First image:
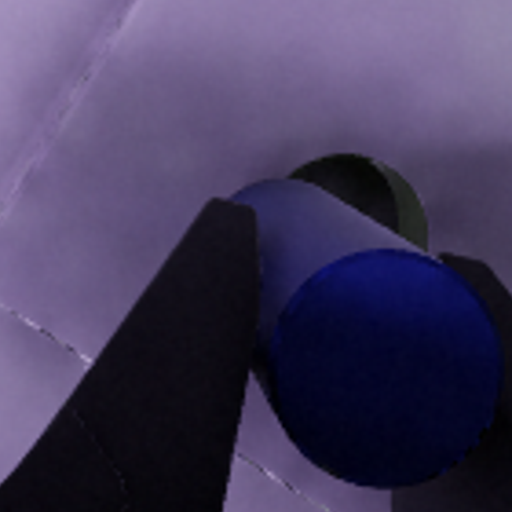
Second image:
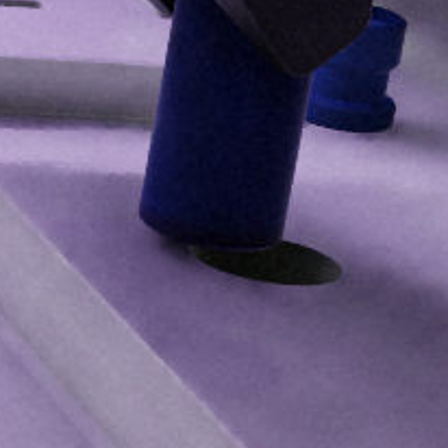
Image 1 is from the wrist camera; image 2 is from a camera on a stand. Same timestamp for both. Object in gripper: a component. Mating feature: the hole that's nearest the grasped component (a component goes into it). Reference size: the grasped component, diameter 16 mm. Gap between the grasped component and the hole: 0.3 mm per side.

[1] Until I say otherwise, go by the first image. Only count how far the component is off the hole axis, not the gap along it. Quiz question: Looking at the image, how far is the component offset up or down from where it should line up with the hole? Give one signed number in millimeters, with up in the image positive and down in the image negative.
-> -1.7 mm

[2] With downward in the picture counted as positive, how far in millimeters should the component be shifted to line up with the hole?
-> -1.7 mm

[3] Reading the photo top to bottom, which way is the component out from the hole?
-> Toward the bottom

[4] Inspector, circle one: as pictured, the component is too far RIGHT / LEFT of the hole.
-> Left

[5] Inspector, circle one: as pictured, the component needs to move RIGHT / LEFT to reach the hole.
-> Right
